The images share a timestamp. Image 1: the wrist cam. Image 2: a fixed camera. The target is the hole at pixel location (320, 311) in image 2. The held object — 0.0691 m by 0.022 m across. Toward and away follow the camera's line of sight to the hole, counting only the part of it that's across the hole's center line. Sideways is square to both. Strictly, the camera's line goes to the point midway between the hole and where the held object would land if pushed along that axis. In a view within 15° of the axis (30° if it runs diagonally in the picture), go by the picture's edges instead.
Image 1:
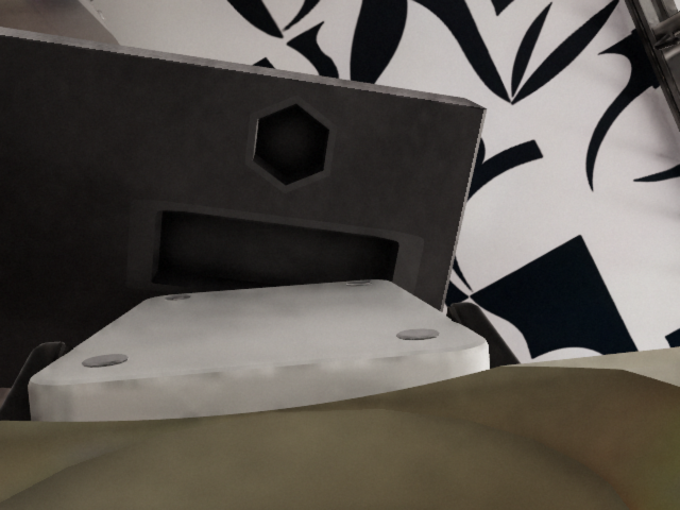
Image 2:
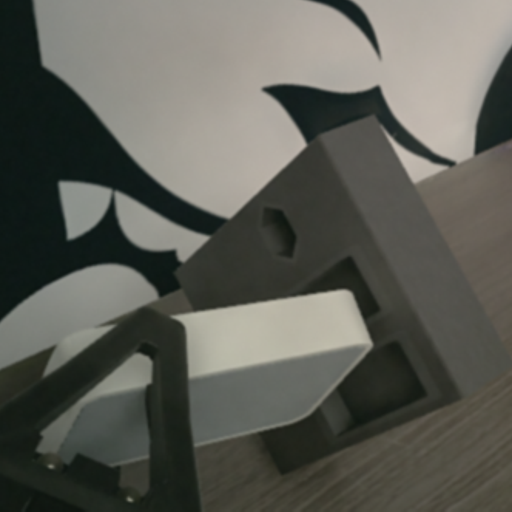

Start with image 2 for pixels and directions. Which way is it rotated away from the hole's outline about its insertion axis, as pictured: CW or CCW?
CCW
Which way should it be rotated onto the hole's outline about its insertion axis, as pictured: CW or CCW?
CW
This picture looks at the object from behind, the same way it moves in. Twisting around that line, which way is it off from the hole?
Counterclockwise.
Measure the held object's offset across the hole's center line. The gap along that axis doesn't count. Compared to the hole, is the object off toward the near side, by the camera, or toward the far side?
Toward the near side, 1.8 mm.
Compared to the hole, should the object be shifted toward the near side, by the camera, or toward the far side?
Toward the far side, 1.8 mm.
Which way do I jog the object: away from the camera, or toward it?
away
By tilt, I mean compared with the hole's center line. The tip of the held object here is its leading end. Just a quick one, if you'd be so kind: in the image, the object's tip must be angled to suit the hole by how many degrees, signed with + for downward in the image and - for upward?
-15.7°
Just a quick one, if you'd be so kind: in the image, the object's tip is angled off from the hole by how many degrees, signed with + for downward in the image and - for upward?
+15.7°
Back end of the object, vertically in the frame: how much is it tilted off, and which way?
15.7°, up
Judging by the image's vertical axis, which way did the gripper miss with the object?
Down
